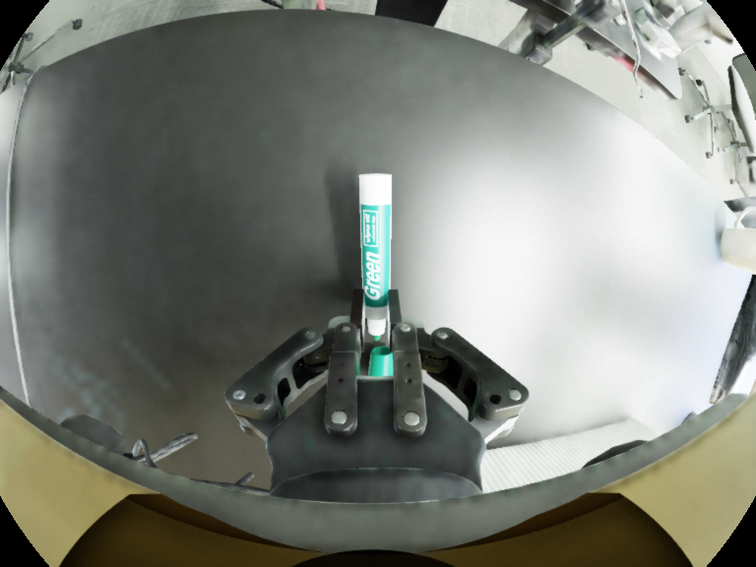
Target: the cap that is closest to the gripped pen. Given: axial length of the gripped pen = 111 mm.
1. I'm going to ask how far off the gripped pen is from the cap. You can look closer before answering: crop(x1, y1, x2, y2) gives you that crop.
crop(360, 270, 460, 370)
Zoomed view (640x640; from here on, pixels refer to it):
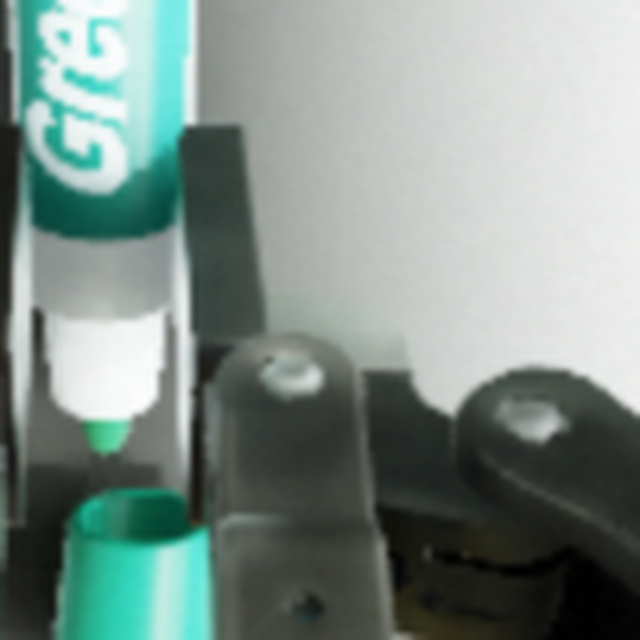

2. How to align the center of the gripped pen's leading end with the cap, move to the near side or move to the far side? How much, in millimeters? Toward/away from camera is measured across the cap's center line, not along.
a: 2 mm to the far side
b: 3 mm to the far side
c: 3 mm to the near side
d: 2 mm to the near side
b

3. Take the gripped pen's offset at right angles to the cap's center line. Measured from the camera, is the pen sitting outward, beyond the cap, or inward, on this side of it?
Inward

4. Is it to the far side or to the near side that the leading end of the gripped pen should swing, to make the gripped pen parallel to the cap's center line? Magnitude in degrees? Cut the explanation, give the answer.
near side, 12 deg

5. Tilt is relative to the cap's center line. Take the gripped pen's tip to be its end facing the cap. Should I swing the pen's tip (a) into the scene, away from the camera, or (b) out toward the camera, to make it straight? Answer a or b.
b

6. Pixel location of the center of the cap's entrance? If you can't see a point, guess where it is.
(141, 517)

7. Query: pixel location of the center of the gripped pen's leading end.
(105, 446)

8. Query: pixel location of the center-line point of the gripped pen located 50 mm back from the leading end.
(101, 26)

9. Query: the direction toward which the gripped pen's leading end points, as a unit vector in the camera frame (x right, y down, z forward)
[0.01, 0.91, 0.41]

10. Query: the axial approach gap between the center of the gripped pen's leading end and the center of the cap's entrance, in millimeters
10 mm

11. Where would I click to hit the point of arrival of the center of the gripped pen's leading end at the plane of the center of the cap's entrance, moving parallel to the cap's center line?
(105, 530)

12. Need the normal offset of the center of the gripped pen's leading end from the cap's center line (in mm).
5 mm

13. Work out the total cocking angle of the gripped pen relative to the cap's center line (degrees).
12 deg
